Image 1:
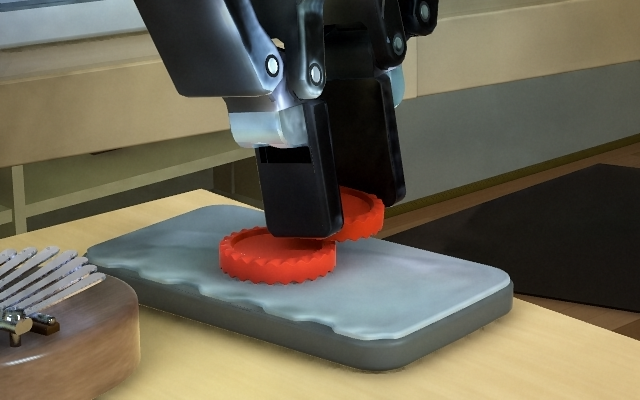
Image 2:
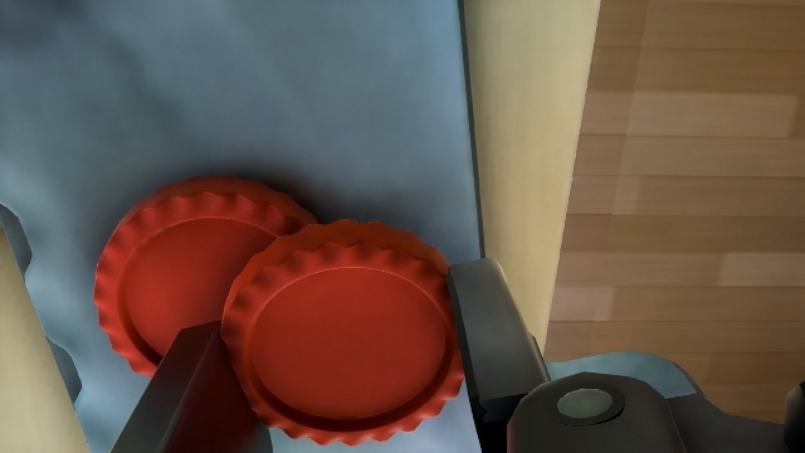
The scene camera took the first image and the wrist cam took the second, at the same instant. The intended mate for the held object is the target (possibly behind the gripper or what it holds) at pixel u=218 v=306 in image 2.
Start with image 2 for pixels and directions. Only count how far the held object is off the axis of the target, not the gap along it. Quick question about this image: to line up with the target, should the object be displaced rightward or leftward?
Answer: It should be displaced leftward.

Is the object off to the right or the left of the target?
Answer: It's off to the right.

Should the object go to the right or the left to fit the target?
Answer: It should go to the left.

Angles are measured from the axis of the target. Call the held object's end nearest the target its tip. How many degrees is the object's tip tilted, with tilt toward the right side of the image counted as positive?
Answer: -2°

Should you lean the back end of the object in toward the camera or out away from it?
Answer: toward

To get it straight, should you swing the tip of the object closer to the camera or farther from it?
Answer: farther
